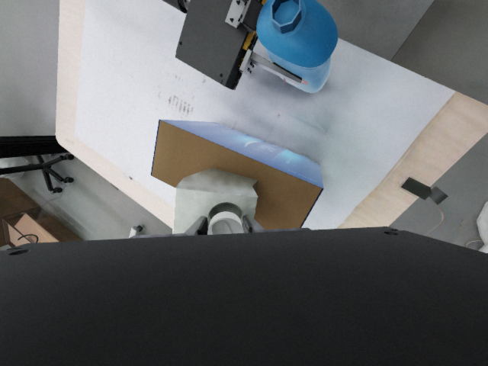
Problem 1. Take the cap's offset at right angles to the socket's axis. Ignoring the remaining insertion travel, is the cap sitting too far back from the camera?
Yes.

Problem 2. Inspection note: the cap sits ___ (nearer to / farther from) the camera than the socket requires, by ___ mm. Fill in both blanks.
Farther from, 7.2 mm

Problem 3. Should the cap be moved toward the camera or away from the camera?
toward the camera
